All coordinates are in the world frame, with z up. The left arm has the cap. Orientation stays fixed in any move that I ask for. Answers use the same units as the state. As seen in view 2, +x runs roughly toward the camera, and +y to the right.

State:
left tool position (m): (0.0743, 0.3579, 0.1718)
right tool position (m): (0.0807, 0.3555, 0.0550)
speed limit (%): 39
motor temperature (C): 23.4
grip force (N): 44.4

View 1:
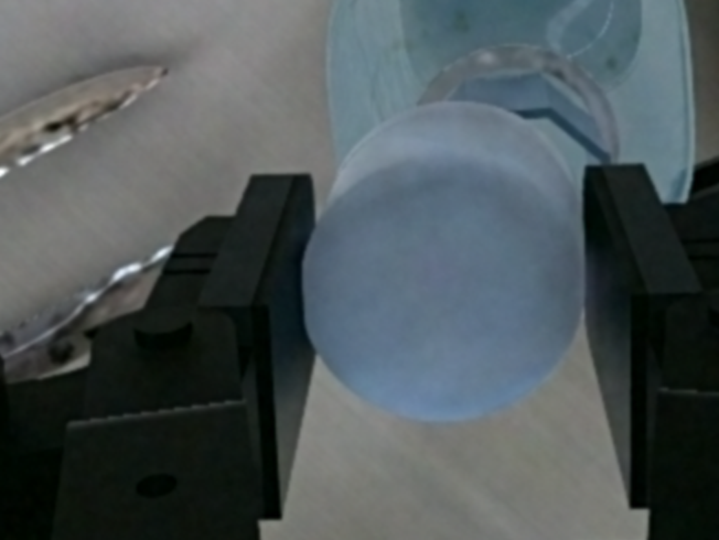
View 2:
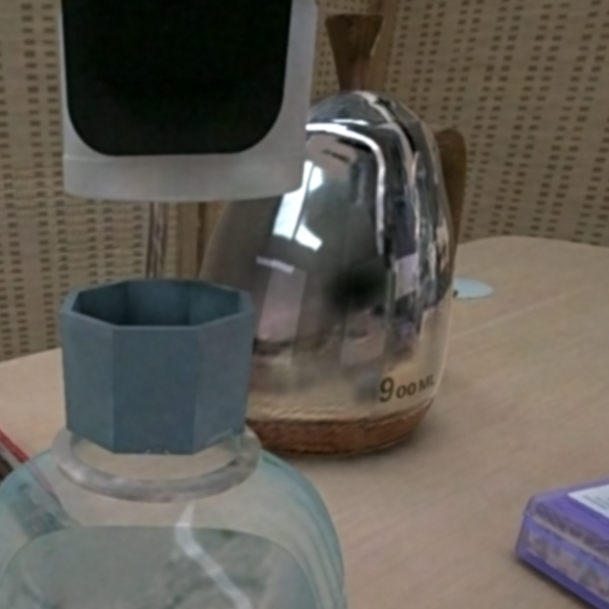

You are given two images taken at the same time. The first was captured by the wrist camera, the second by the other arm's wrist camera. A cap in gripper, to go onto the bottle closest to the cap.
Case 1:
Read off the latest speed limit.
39%
